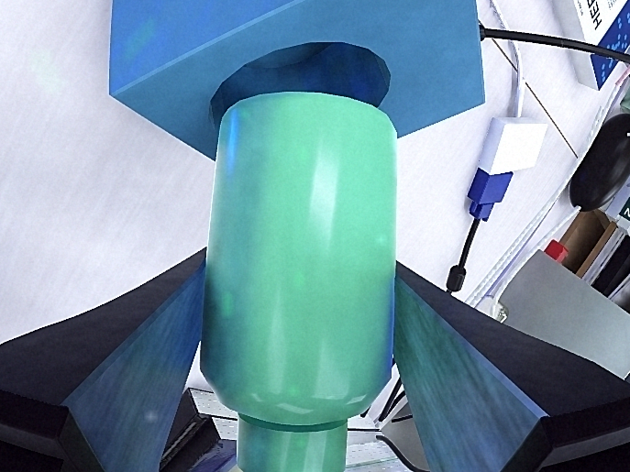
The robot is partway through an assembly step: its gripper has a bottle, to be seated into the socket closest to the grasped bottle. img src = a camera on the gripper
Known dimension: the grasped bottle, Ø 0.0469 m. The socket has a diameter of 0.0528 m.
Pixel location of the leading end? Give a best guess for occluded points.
(308, 125)
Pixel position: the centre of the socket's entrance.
(301, 103)
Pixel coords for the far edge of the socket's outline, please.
(312, 144)
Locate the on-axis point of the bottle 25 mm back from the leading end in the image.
(303, 217)
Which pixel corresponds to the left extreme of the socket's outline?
(212, 128)
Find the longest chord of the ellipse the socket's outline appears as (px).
186 px
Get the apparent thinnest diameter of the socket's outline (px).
99 px
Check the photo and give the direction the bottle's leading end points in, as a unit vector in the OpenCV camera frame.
[0.04, -0.94, 0.34]
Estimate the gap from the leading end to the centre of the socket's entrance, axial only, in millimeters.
8.7 mm
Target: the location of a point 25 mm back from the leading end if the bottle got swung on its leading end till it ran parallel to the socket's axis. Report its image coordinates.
(332, 210)
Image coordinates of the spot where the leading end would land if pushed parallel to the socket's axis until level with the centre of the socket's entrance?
(301, 98)
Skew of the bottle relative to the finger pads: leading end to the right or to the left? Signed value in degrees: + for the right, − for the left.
1
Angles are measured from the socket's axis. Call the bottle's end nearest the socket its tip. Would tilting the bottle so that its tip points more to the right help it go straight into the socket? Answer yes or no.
no
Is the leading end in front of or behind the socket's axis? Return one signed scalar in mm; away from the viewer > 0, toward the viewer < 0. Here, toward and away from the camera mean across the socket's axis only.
-2.6
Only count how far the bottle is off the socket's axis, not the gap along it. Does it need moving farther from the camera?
Yes.
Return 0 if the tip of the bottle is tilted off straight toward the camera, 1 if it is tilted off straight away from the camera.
0
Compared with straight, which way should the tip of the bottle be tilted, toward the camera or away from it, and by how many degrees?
Away from the camera, 8°
